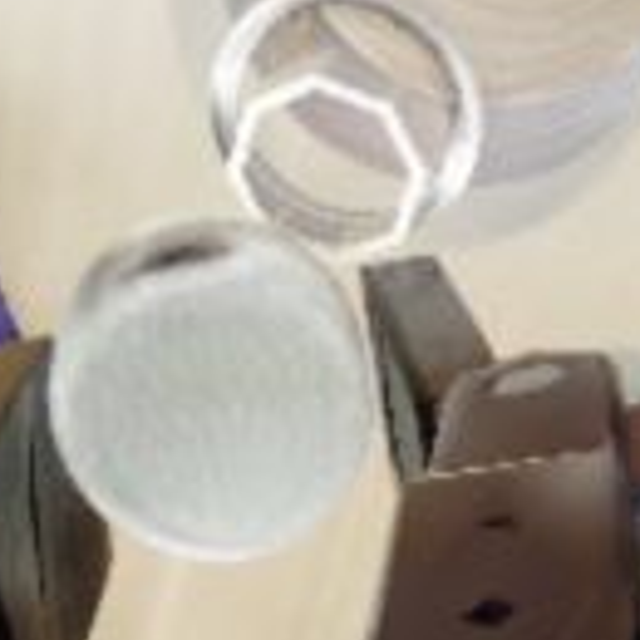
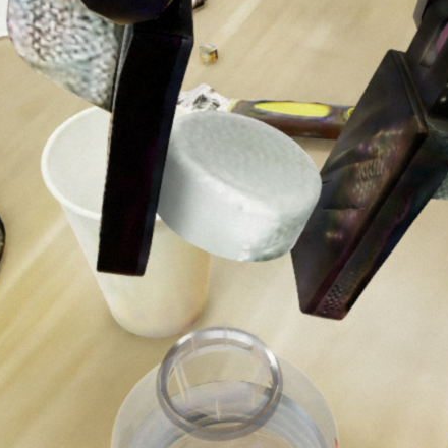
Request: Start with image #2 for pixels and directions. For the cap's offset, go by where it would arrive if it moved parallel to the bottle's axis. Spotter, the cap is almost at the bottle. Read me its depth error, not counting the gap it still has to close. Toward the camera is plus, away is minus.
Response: -1.1 mm
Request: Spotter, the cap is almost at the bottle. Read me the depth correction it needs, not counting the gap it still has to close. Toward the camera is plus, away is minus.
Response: +1.1 mm
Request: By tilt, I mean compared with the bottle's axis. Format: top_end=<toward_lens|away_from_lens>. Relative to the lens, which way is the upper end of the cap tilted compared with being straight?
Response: top_end=away_from_lens
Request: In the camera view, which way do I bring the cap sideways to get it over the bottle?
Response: To the left
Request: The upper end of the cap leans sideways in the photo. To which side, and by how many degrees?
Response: Right, 18°
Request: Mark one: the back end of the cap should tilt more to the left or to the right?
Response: left
